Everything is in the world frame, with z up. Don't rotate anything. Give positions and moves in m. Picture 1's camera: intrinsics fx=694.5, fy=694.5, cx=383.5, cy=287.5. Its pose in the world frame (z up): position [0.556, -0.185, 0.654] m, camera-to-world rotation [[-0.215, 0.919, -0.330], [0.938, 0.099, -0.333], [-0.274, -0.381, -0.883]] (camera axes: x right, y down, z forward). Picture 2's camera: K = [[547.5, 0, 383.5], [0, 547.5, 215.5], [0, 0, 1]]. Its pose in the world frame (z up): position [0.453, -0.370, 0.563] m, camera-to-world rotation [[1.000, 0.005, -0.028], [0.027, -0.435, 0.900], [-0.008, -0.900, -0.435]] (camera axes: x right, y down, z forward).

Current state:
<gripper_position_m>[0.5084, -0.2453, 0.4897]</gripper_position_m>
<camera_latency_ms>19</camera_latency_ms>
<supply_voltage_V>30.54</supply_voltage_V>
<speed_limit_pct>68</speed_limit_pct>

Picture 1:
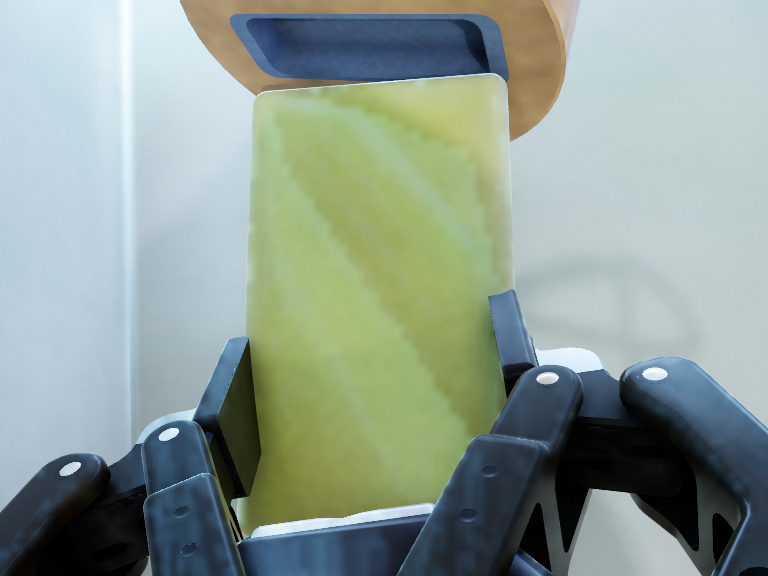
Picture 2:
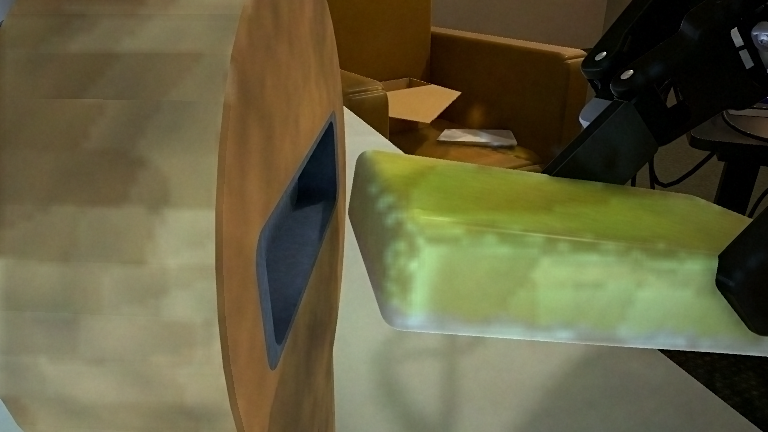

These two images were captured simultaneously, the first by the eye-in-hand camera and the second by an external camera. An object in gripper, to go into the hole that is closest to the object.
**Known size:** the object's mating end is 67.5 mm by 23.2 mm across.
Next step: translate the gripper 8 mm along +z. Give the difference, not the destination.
[0.0000, 0.0000, 0.0080]

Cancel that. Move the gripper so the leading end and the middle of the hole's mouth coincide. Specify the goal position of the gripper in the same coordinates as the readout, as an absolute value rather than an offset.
[0.4966, -0.2512, 0.4945]
